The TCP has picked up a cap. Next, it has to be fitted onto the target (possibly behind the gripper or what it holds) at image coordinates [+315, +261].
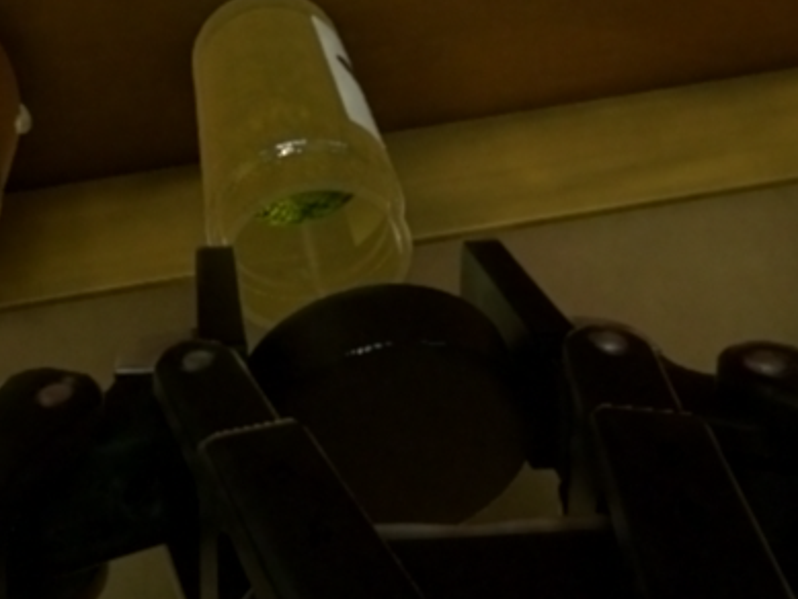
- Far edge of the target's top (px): x=334, y=331
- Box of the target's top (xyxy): [217, 181, 412, 334]
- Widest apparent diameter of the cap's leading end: 277 px
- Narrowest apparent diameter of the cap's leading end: 193 px
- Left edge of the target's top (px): x=220, y=285
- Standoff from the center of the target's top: 34.3 mm
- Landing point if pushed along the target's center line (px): x=333, y=245
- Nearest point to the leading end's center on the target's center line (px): x=350, y=406

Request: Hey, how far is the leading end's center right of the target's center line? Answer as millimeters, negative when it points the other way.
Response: 4.2

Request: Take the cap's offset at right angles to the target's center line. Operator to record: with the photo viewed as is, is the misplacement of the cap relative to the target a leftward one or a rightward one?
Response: Rightward

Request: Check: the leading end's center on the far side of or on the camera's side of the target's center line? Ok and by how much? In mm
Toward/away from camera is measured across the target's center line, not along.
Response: Camera's side, 2.9 mm
